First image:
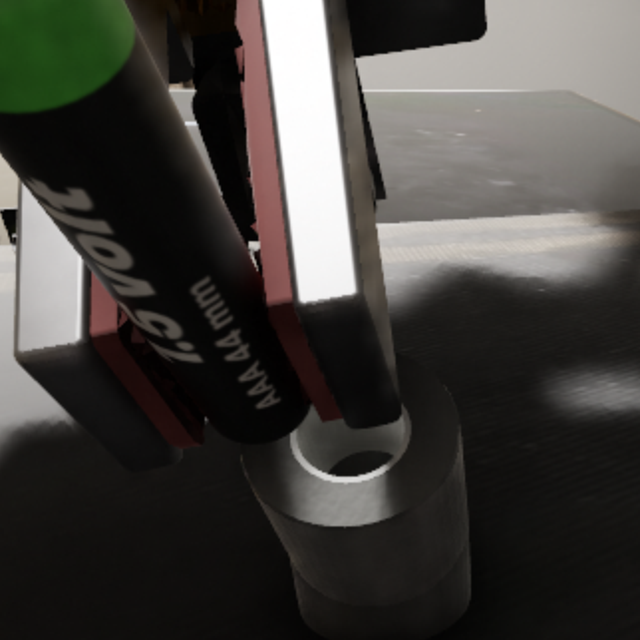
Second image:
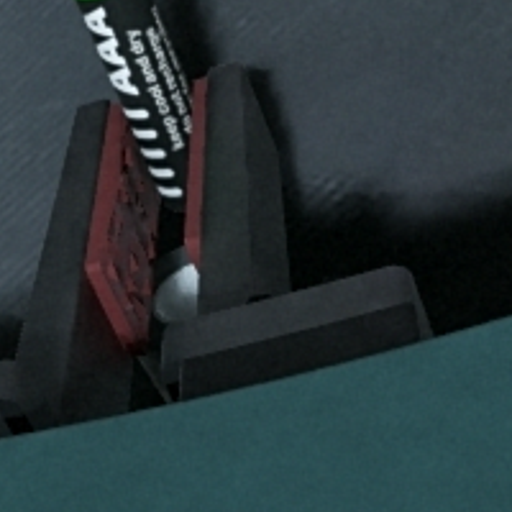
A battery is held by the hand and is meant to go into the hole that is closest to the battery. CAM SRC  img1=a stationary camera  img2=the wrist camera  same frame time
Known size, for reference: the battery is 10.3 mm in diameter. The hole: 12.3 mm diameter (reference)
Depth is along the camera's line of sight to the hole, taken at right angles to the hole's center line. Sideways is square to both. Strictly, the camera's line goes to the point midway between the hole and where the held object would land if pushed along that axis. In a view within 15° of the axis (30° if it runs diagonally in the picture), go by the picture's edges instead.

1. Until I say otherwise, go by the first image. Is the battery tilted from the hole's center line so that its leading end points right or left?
right

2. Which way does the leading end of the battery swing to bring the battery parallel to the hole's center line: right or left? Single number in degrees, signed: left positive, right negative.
4

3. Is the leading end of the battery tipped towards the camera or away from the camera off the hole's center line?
away

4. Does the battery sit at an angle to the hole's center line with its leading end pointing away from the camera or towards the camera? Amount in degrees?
away, 4 deg

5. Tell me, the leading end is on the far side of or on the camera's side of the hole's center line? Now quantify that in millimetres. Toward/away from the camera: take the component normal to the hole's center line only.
camera's side, 3 mm

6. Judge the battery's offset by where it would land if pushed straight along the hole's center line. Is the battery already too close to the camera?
Yes

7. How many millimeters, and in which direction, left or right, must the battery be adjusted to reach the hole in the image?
7 mm, right

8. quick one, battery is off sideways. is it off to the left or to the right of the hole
to the left

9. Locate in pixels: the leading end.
(262, 400)

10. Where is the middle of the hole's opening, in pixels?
(351, 431)

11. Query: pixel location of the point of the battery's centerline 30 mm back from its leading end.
(107, 154)

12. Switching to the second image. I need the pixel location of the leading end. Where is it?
(196, 193)

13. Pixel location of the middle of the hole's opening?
(193, 292)

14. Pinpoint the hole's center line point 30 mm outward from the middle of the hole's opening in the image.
(109, 148)

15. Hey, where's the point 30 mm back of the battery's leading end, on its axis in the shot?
(125, 25)

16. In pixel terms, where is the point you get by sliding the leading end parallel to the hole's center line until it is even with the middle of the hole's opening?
(233, 259)

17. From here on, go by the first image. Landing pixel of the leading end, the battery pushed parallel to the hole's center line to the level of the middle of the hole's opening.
(295, 475)
